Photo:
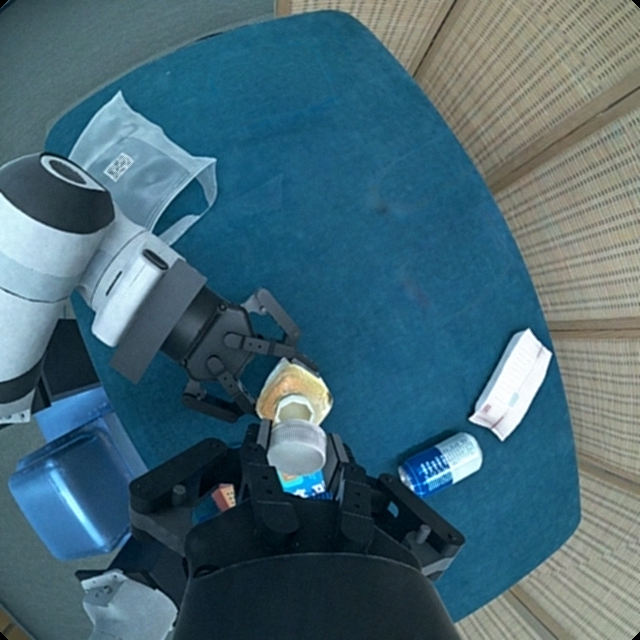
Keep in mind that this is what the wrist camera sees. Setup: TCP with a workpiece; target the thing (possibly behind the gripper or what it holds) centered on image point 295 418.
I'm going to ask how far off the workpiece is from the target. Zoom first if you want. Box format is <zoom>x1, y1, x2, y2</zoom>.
<zoom>240, 380, 350, 490</zoom>
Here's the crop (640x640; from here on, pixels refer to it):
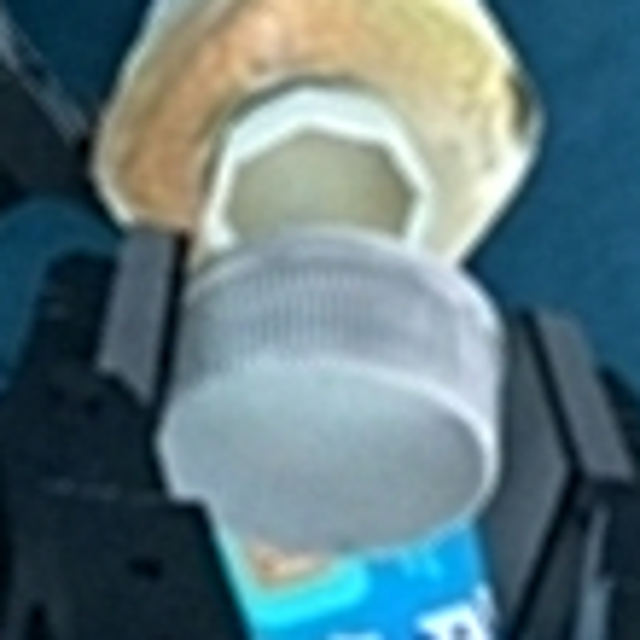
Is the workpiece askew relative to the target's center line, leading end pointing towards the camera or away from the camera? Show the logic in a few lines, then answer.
Leading end at (332, 343)
10 mm back along its center line: (326, 413)
If it were straight, that would be at (335, 376)
The difference has a component of 40.0 px away from the camera
At about 8.68 px/mm, that's 40.0 / 8.68 = 4.6 mm
Its tail end leans asin(4.6 / 10) = 27° that way, so its leading end points towards the camera
=> towards
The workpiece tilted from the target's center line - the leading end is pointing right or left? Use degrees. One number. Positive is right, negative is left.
7
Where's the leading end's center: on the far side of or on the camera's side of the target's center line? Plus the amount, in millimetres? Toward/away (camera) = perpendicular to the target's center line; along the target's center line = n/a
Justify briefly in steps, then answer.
Leading end at (332, 343), target at (322, 226)
Gap along the axis ≈ 43.2 mm
Pushed straight on, it lands at (322, 227)
Its miss has a component of 1.9 px away from the camera
Scale that way ≈ 7.16 px/mm
Offset = 1.9 / 7.16 = 0.3 mm
=> far side, 0.3 mm
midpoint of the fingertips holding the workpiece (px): (331, 370)
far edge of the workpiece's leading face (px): (351, 445)
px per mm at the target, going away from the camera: 7.2
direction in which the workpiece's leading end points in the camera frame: [0.01, -0.45, 0.89]
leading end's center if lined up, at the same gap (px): (332, 340)
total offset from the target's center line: 0.3 mm
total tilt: 28 degrees
